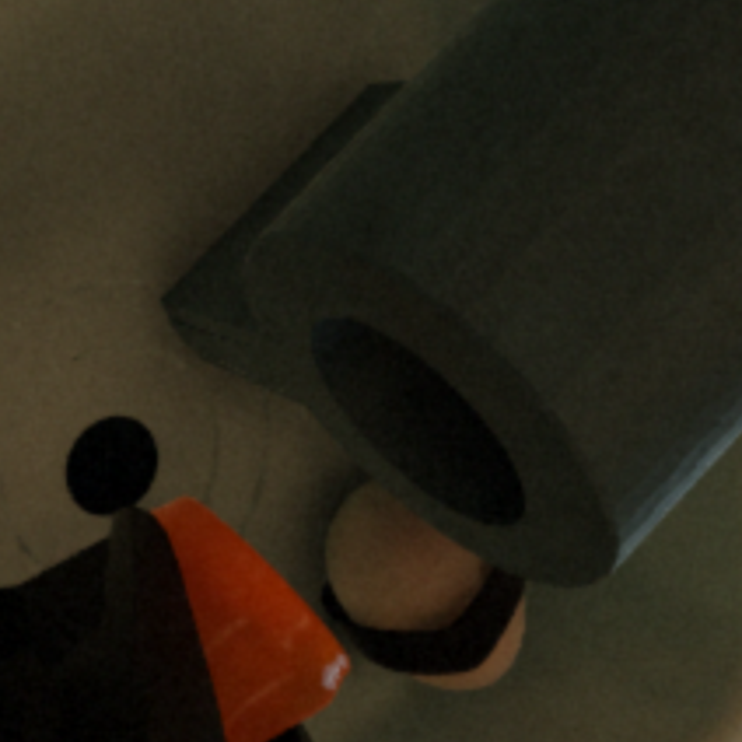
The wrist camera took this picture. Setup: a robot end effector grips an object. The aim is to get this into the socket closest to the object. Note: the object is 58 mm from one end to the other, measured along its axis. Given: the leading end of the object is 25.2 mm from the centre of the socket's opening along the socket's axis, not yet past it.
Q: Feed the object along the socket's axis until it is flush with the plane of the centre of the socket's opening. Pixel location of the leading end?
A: [410, 430]
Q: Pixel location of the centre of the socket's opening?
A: [413, 427]
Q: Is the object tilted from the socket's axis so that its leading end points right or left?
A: Right
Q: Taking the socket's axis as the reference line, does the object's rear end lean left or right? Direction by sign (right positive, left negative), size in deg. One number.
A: -2
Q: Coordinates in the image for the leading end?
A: [272, 576]
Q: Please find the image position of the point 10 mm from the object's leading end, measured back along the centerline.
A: [214, 633]
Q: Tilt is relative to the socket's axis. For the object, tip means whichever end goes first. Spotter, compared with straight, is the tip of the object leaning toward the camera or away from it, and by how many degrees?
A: Toward the camera, 3°
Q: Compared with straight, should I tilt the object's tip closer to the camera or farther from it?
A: Farther from the camera.
